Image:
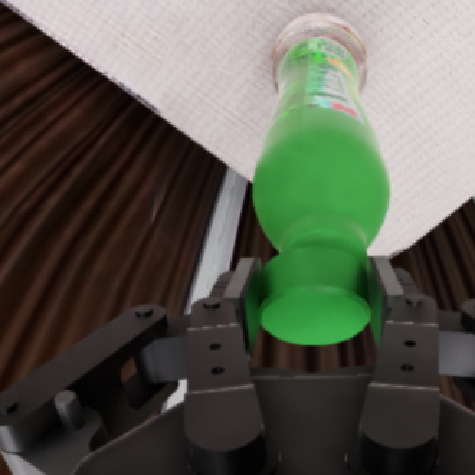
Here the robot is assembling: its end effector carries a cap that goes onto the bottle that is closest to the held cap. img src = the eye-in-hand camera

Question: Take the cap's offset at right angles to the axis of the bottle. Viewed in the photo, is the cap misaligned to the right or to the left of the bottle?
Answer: Left
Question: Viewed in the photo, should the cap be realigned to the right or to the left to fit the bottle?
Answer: Right
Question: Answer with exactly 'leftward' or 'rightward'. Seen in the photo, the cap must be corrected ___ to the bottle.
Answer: rightward
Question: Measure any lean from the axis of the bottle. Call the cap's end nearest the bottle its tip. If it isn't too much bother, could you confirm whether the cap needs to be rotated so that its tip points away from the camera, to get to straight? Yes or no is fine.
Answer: Yes
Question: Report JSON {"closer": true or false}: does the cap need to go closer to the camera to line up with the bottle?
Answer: {"closer": true}
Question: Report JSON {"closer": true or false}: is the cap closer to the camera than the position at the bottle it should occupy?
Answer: {"closer": false}
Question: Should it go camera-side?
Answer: Yes.
